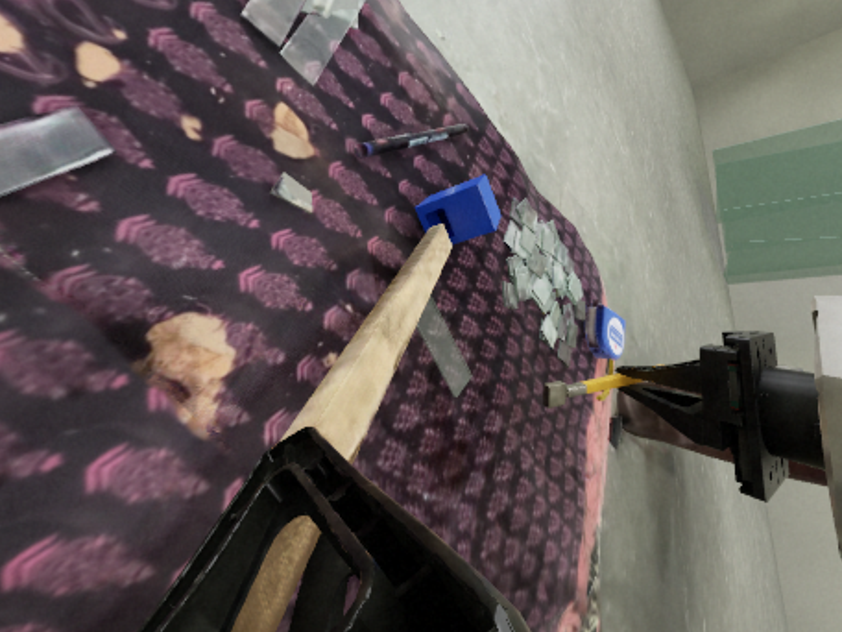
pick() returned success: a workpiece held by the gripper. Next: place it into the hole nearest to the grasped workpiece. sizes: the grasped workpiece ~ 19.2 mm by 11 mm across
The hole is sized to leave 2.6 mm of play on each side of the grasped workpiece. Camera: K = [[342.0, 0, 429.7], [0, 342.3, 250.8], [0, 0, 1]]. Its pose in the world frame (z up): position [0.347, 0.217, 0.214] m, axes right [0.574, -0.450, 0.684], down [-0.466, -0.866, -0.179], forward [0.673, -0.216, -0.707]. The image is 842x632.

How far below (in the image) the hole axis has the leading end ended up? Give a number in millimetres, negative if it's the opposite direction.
+3
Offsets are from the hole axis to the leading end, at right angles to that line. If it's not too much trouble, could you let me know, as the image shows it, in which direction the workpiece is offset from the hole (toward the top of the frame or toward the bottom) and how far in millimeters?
Toward the bottom of the frame, 3 mm
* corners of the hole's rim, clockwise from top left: (424, 214), (443, 207), (455, 236), (436, 242)
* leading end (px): (441, 237)
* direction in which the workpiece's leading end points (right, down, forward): [0.23, -0.39, 0.89]
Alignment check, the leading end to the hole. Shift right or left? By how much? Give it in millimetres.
6 mm left
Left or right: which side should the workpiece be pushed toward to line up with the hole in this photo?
left
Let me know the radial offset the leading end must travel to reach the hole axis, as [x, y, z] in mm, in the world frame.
[-1.4, 5.3, -3.4]
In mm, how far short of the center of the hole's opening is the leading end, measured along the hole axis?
Unclear from this far: probably 5 to 32 mm. A closer look would settle it.
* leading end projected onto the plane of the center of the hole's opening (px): (446, 229)
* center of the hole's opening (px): (439, 225)
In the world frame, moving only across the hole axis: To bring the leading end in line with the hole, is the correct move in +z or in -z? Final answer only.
-z
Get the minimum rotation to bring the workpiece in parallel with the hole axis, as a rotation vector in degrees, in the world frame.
[-1, -1, -2]
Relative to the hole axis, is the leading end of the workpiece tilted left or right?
left
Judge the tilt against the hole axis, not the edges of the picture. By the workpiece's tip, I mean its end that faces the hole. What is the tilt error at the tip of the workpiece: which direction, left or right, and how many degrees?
Left, 2°
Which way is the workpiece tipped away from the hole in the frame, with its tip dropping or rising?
rising
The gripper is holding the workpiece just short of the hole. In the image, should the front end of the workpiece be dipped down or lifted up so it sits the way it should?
down
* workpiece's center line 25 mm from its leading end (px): (433, 250)
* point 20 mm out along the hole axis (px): (433, 233)
